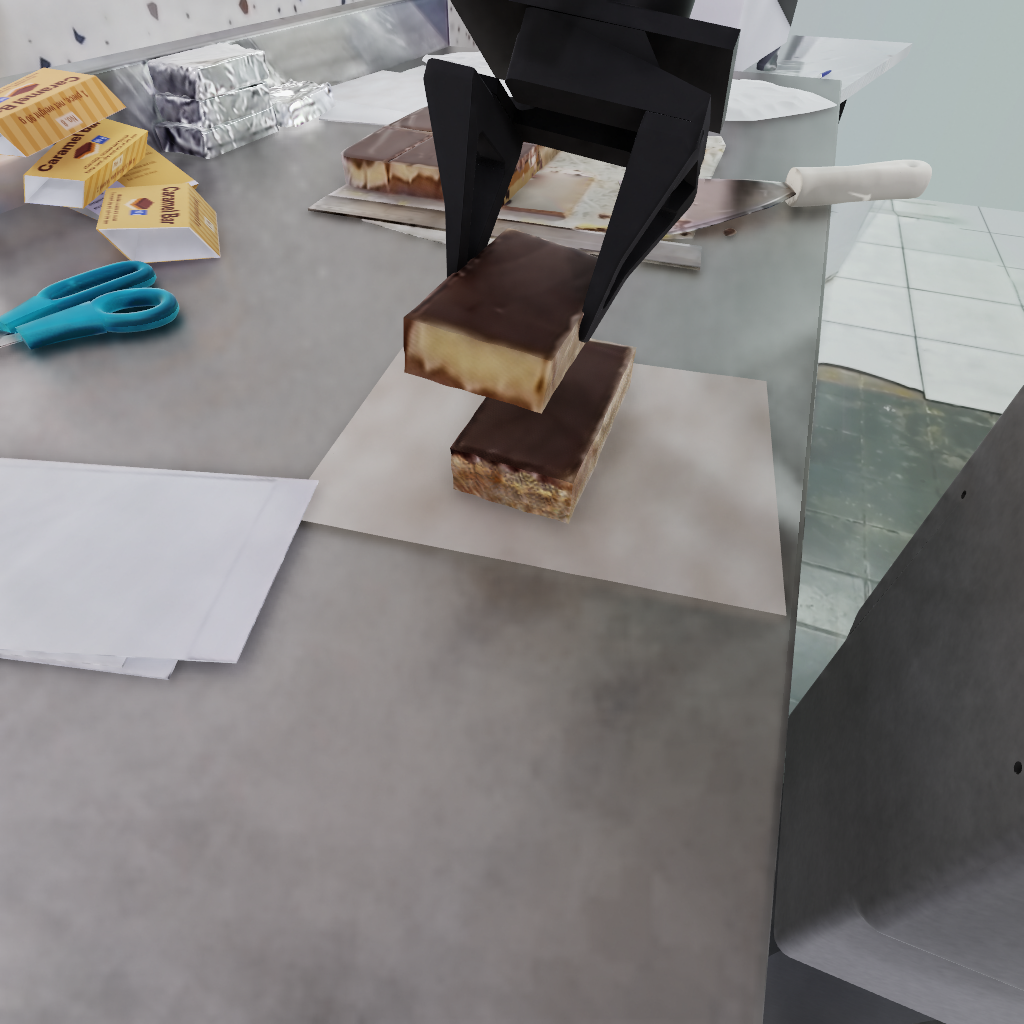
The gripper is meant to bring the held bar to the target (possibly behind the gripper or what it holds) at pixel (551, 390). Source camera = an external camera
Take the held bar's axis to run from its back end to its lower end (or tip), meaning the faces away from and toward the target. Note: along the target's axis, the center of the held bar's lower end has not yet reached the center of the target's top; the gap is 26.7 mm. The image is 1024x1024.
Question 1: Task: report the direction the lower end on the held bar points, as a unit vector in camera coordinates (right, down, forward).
[-0.12, 0.68, 0.73]
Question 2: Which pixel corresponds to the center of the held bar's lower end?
(516, 336)
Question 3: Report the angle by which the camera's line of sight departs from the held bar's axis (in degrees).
60°
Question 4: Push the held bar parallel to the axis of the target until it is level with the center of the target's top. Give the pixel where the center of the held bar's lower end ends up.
(515, 388)
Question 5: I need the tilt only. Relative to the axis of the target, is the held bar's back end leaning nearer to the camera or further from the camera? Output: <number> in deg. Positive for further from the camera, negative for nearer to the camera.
-1
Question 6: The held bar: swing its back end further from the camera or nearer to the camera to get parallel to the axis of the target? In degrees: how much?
Further, 1°
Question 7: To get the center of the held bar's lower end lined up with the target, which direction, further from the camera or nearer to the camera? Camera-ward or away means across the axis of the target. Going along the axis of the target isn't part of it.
Nearer
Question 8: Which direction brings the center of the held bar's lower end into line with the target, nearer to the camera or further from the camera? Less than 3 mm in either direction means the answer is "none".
none
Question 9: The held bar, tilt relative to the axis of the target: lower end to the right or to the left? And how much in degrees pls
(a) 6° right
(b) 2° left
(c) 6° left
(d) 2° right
c
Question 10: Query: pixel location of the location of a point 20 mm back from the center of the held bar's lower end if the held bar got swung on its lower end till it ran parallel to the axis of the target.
(516, 292)
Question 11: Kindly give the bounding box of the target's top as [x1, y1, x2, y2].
[447, 325, 635, 480]
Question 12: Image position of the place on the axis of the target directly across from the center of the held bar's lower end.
(554, 339)
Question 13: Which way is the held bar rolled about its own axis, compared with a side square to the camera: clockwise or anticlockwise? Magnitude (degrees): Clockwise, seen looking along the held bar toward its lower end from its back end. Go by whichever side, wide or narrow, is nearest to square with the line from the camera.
Clockwise, 18°
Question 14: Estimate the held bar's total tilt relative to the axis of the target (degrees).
6°
